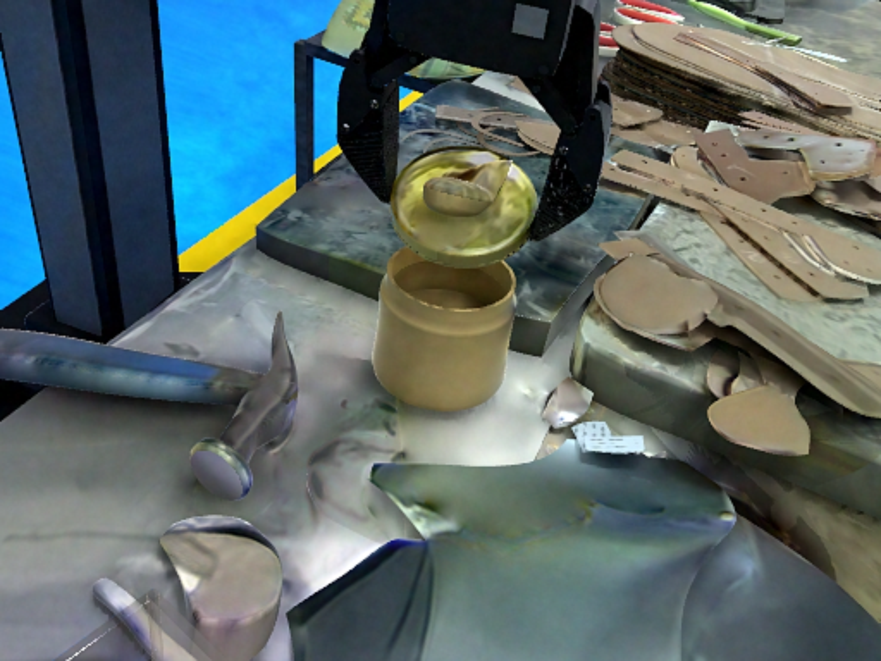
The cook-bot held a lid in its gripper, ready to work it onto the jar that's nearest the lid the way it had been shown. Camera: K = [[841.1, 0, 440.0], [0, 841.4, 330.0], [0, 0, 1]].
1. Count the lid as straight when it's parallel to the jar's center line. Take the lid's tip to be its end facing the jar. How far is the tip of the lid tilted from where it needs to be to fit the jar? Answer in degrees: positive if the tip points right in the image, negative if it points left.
+3°

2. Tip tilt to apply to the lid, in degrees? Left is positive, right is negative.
+3°

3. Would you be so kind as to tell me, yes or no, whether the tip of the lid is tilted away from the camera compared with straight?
Yes

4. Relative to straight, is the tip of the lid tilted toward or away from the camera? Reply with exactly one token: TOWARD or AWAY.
AWAY

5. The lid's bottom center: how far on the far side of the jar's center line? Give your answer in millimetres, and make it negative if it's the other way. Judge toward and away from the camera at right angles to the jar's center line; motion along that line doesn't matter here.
0

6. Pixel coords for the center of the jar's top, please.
[451, 272]

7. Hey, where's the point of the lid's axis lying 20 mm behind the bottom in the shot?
[465, 185]

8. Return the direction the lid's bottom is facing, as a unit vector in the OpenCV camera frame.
[-0.03, 0.54, 0.84]

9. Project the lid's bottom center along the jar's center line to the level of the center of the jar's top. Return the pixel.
[453, 273]
